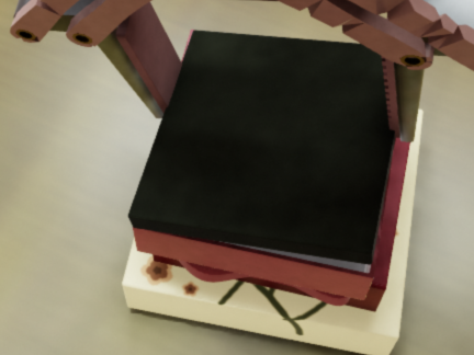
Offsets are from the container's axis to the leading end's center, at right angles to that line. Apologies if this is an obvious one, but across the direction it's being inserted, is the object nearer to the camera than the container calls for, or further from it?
nearer
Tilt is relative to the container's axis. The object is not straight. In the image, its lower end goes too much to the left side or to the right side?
right
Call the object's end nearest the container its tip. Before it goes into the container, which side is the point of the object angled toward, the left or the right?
It's angled toward the right.
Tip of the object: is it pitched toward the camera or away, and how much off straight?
Toward, 5°
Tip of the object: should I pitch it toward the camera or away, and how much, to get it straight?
Away, 5°
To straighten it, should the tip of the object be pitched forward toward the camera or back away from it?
The tip should be pitched back away from the camera.
